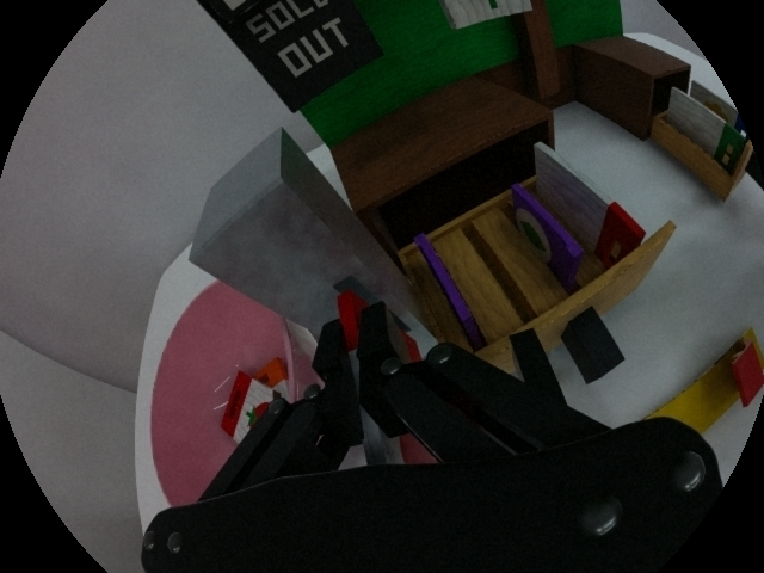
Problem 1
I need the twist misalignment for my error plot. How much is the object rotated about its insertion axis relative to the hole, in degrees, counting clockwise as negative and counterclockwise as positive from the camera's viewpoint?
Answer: 3°
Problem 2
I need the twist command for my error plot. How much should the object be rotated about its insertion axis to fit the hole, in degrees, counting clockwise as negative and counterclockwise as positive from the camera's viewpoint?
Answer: -3°
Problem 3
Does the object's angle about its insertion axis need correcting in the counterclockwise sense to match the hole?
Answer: No.
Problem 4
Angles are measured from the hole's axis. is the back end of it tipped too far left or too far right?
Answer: left
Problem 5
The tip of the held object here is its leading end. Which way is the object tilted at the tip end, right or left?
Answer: Right
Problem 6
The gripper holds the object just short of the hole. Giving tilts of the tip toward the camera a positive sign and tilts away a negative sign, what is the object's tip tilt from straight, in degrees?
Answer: -2°
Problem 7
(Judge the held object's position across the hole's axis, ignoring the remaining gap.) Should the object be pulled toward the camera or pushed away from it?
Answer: pulled
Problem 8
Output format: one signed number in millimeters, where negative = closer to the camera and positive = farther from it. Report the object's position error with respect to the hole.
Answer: 1.6
